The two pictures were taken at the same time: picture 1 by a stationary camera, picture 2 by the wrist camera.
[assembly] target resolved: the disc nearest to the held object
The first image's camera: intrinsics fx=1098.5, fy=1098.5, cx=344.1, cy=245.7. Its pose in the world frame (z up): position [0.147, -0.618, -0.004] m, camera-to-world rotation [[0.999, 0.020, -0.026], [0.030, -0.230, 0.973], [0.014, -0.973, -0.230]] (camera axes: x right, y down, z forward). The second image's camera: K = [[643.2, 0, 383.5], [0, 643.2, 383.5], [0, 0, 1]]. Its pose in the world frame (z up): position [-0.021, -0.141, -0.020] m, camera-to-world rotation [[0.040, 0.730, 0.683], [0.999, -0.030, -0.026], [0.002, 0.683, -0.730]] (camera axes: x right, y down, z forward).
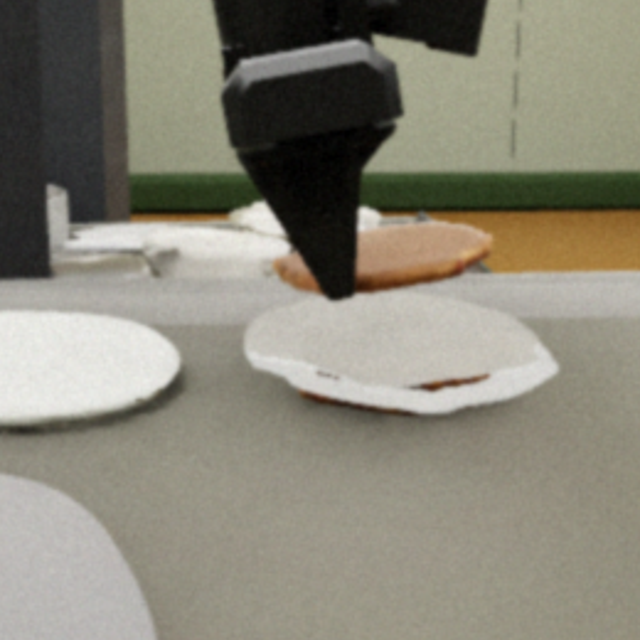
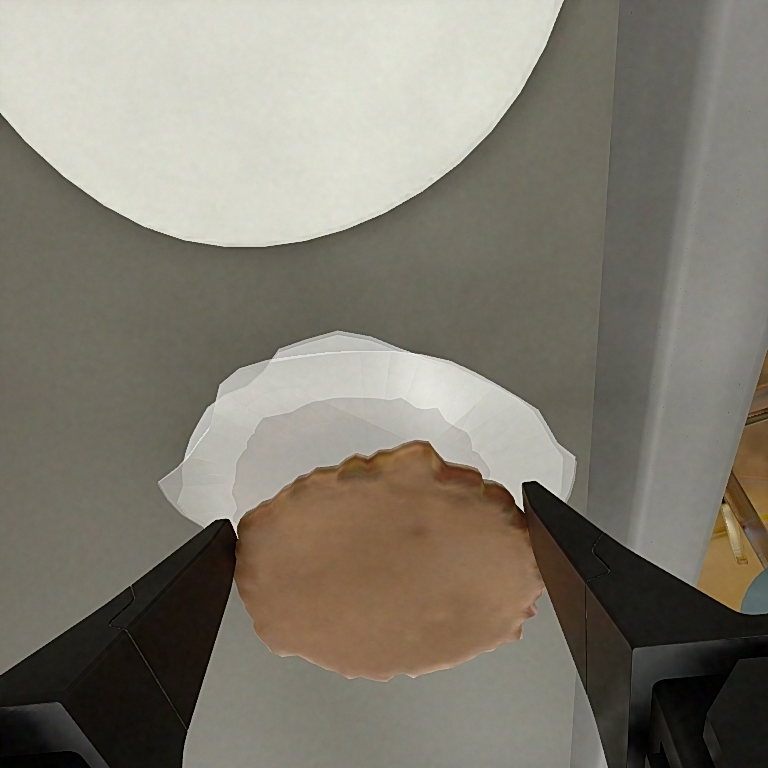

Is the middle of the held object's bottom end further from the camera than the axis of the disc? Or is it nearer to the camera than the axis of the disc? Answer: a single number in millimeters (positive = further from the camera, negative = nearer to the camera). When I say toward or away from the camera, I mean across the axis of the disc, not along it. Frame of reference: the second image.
-5.3
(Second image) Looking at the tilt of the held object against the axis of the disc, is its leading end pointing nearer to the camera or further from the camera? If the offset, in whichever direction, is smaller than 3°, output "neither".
further
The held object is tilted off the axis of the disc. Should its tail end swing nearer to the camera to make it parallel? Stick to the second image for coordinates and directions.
no
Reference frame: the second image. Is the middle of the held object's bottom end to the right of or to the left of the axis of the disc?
right
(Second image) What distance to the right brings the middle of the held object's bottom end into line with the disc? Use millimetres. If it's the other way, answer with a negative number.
-6.0
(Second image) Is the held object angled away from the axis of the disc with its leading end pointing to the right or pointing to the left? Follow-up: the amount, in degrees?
1° right
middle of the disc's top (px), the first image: (391,331)
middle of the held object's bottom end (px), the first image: (381,264)
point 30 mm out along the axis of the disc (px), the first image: (393,265)
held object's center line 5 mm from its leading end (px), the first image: (380,253)
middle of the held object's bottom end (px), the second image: (385,567)
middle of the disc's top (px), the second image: (367,499)
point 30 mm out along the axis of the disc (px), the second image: (365,579)
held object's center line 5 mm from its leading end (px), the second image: (385,580)
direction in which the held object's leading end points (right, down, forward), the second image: [0.01, -0.55, 0.84]
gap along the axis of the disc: 28.8 mm
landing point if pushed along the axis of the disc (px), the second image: (385,489)
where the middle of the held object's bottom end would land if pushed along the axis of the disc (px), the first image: (380,326)
